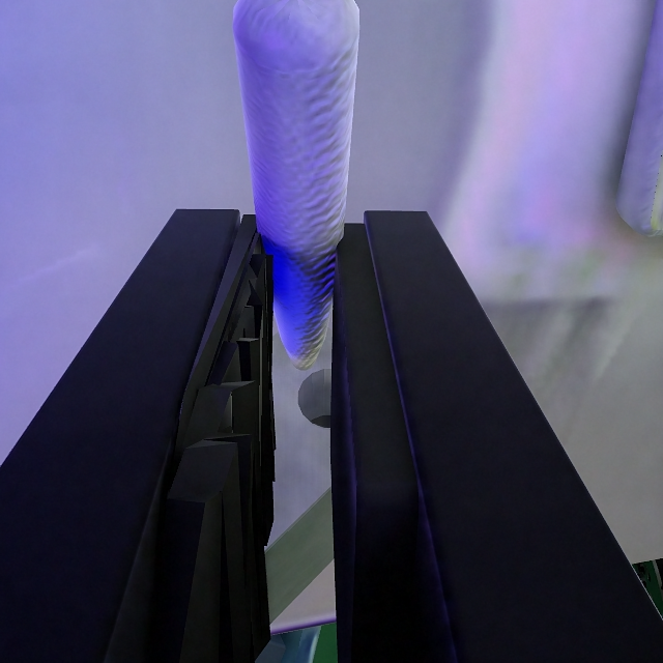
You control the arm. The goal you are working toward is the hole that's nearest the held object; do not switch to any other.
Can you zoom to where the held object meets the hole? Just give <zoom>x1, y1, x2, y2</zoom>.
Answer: <zoom>150, 220, 450, 520</zoom>
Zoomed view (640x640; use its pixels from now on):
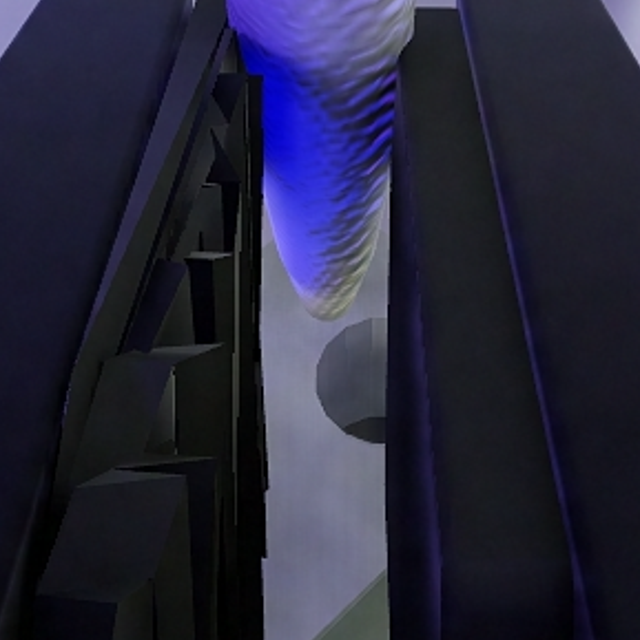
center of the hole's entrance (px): (385, 379)
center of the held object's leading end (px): (327, 300)
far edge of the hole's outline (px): (384, 316)
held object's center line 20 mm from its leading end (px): (325, 164)
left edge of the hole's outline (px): (314, 379)
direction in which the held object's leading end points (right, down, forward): [-0.03, 0.39, 0.92]
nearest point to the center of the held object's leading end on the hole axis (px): (386, 353)
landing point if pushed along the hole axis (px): (328, 327)
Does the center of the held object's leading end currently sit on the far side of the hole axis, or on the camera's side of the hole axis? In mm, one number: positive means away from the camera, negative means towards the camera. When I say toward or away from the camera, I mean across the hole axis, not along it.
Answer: 3.7
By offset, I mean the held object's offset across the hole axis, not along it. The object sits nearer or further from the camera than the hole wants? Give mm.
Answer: Further, 3.7 mm.
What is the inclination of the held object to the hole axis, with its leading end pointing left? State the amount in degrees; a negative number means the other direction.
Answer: 1
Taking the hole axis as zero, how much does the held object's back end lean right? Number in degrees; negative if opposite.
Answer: 1
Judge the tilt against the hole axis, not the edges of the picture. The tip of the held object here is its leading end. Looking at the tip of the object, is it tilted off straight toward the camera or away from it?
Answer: Away
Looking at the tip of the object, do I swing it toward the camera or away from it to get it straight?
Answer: Toward
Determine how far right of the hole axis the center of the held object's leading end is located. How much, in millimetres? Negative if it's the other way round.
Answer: -3.7
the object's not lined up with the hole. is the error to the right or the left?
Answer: to the left
